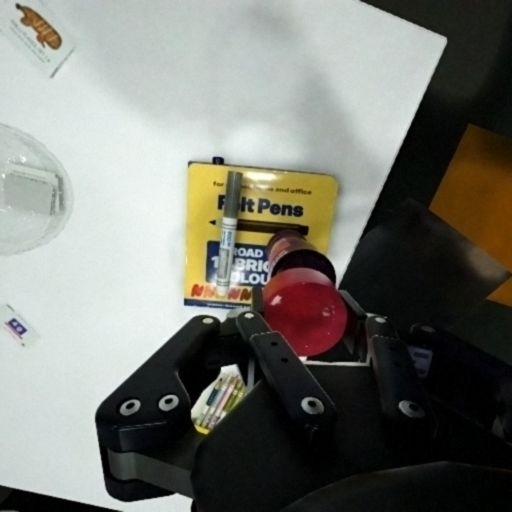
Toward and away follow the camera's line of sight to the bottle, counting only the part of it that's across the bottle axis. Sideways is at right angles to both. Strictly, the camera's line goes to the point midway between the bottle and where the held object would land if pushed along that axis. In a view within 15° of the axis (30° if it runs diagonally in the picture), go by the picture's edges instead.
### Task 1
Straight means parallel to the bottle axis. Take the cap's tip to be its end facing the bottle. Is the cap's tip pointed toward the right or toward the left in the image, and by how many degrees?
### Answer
Toward the right, 3°

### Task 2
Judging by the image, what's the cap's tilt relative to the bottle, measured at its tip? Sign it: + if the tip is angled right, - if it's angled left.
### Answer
3°

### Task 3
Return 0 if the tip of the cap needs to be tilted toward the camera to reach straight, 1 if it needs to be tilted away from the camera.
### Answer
1

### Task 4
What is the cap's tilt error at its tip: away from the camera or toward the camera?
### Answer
The tip is off by 4° toward the camera.

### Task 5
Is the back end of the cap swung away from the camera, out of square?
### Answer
Yes

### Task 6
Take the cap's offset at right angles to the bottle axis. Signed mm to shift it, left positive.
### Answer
-9 mm
